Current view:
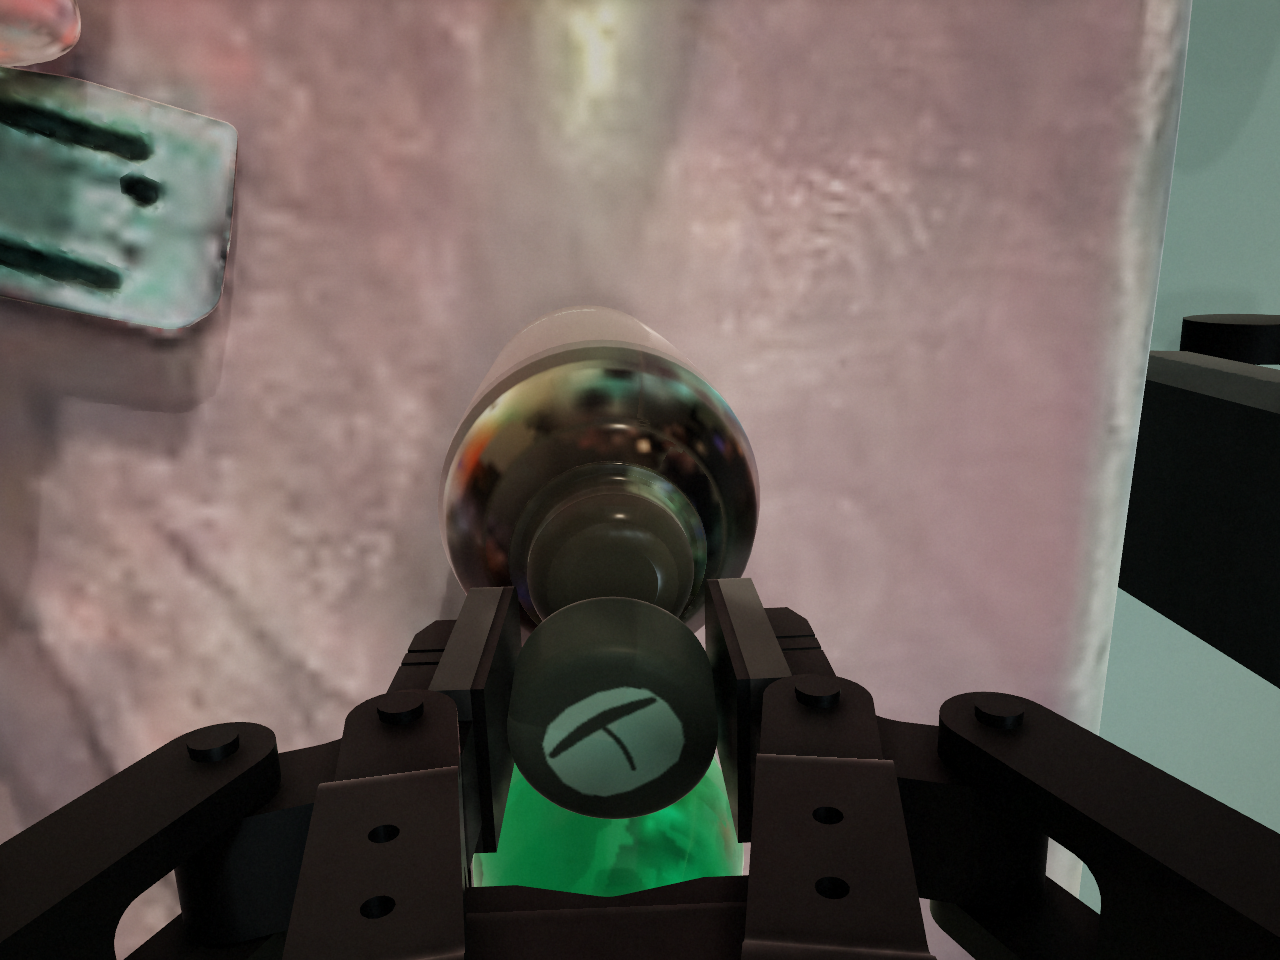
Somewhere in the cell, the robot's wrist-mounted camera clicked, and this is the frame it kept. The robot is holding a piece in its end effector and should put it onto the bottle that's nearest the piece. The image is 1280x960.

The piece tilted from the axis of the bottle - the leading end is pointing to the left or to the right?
right
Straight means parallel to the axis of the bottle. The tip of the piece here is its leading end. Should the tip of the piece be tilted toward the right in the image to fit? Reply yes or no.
no
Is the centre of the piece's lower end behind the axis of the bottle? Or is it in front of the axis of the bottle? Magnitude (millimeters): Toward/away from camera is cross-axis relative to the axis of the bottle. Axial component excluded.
12.1 mm behind
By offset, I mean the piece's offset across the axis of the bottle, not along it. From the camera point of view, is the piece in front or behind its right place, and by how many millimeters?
Behind, 12.1 mm
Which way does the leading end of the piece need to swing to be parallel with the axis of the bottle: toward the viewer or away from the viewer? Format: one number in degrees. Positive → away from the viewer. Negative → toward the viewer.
8
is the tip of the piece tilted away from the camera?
no
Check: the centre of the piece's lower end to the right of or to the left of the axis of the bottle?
left
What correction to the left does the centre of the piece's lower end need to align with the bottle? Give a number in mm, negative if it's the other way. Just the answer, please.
-2.4
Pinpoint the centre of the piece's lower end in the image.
(614, 677)
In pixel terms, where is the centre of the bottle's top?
(613, 587)
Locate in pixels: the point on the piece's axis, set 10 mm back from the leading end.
(614, 718)
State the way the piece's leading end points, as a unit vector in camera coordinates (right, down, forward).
[-0.03, -0.39, 0.92]
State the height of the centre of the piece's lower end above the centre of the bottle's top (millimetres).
5.0
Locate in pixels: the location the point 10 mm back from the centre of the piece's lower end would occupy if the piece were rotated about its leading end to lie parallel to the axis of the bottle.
(619, 708)
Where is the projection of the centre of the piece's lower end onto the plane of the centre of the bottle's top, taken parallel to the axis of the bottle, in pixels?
(611, 663)
